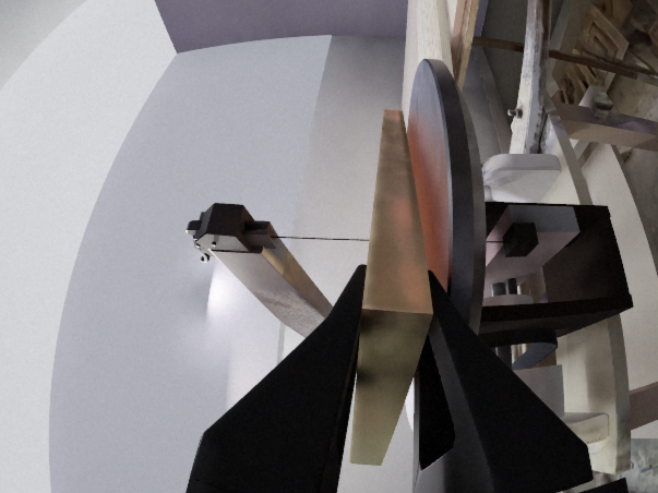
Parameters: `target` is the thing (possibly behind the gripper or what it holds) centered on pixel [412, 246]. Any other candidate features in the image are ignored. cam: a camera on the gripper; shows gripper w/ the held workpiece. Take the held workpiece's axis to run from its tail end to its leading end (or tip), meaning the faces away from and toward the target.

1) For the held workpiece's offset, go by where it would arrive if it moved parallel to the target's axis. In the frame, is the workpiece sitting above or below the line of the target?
Below

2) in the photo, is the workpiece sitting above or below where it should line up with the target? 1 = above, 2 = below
2

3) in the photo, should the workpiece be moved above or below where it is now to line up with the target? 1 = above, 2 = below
1

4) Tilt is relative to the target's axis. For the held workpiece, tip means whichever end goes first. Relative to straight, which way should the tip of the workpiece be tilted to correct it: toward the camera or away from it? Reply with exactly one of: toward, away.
toward

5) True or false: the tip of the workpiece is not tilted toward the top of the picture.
True

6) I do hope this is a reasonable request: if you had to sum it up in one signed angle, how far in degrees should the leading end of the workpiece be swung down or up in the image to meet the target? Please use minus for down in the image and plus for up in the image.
+4.0°
